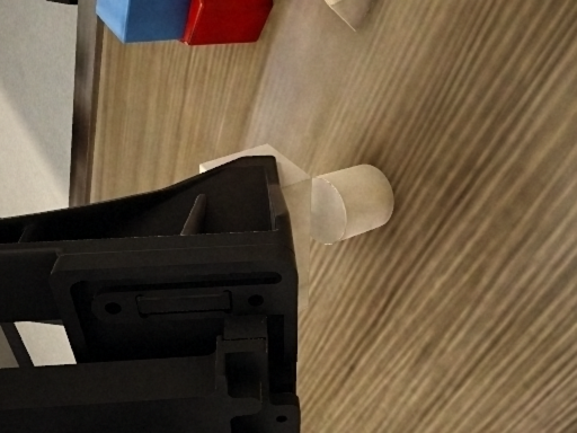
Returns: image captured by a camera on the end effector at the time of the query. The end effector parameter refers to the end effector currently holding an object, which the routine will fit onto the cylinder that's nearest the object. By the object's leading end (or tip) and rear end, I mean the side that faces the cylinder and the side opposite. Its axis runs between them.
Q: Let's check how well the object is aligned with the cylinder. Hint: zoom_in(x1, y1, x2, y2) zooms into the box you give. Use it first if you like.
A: zoom_in(160, 90, 420, 350)
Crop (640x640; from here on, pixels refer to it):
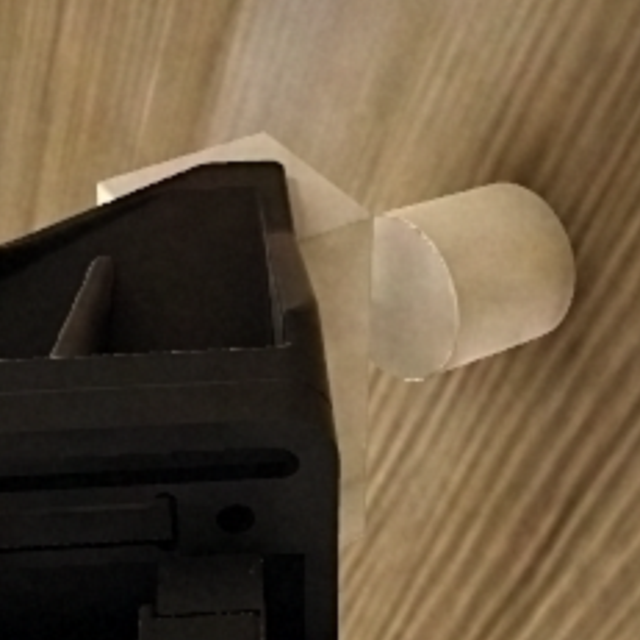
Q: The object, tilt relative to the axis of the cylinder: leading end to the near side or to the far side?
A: near side
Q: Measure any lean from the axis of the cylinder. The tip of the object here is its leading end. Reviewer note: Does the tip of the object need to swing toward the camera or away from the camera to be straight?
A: The tip needs to swing 11.6° away from the camera.
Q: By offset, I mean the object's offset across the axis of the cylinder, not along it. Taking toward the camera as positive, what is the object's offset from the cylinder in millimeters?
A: 2.3 mm
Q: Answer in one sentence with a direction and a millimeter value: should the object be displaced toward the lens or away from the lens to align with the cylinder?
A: It should be displaced 2.3 mm away from the lens.
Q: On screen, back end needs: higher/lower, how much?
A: Higher, 2.7°
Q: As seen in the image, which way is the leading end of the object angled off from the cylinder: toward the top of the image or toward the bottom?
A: top
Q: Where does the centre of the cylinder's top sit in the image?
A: [393, 299]
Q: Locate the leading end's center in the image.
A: [316, 341]
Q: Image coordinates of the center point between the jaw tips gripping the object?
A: [245, 352]
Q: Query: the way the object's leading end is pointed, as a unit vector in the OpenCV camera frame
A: [0.84, -0.32, 0.44]
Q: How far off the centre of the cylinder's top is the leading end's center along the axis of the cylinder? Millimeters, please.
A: 20.1 mm
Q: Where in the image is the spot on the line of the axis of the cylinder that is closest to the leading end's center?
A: [303, 328]
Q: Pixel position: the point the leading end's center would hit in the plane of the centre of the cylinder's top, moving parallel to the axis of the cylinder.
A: [407, 310]
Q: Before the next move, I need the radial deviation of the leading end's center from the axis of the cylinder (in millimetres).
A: 3.5
